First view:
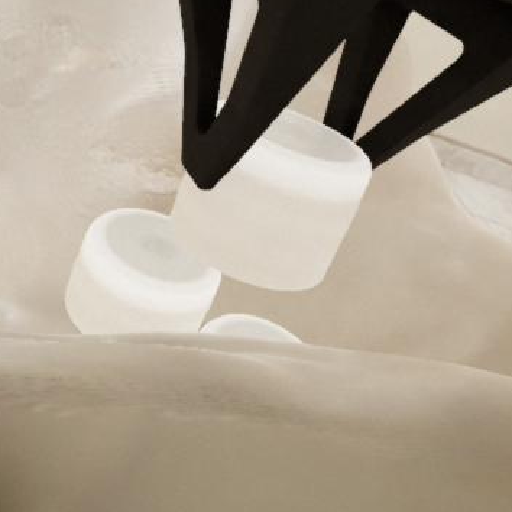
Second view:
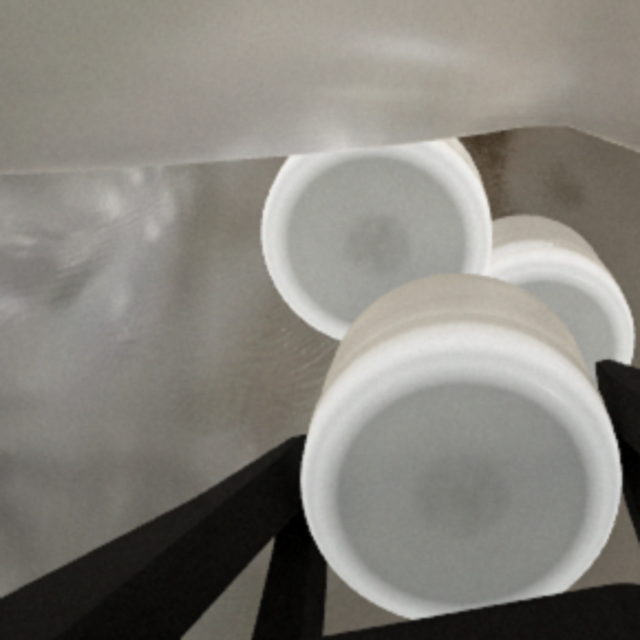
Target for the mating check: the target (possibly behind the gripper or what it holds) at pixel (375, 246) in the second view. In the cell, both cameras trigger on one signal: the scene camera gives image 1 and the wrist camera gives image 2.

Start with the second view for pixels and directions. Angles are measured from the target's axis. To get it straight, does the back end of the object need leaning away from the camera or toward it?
Away from the camera

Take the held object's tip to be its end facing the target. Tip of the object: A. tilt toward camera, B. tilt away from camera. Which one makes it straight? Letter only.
A

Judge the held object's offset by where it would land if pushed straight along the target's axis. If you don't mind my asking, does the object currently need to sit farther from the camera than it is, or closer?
closer

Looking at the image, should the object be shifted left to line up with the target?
Yes

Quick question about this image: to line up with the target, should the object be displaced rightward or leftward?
It should be displaced leftward.
